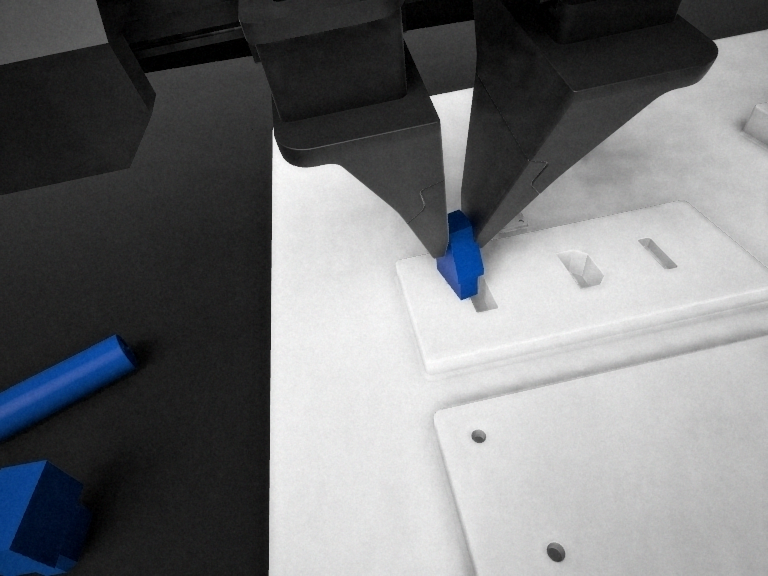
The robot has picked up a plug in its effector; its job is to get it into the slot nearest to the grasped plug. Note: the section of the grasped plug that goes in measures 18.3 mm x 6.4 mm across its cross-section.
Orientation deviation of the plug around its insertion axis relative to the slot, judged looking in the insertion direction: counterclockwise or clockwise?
counterclockwise
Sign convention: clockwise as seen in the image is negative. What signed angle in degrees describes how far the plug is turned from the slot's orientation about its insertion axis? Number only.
12
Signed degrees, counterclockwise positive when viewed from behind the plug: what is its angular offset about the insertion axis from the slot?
+12
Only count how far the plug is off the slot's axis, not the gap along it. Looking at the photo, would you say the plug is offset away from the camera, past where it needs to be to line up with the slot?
Yes
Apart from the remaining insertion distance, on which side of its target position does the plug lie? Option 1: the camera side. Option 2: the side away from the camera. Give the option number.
2
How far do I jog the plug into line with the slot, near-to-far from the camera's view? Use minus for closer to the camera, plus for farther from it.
-4 mm
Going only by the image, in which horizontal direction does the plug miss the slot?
Leftward
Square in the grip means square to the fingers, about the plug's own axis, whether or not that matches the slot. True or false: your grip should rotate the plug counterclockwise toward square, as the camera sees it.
False
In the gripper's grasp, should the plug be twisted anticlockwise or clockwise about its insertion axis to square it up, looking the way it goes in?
Clockwise
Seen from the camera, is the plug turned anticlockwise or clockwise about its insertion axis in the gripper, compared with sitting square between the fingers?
Anticlockwise
